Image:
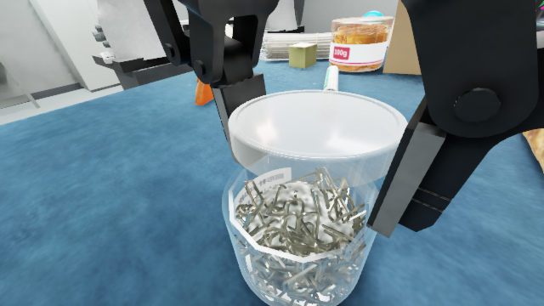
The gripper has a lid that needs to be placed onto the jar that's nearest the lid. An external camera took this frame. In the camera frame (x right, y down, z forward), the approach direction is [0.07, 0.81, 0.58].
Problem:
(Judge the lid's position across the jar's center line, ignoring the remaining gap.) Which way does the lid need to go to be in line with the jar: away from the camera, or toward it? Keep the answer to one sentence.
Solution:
It needs to go toward the camera.
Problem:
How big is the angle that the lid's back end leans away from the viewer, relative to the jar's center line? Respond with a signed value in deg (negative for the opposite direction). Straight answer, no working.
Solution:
3
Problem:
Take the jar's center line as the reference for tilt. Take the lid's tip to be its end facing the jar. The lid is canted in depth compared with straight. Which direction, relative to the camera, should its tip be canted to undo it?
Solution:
Away from the camera
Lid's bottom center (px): (310, 135)
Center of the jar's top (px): (298, 190)
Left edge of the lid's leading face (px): (235, 133)
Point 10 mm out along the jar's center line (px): (298, 169)
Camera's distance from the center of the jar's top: 7.5 cm
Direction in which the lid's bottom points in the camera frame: [0.04, 0.84, 0.53]
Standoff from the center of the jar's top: 14.9 mm
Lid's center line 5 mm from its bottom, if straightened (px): (311, 123)
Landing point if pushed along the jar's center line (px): (309, 167)
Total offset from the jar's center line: 13.8 mm
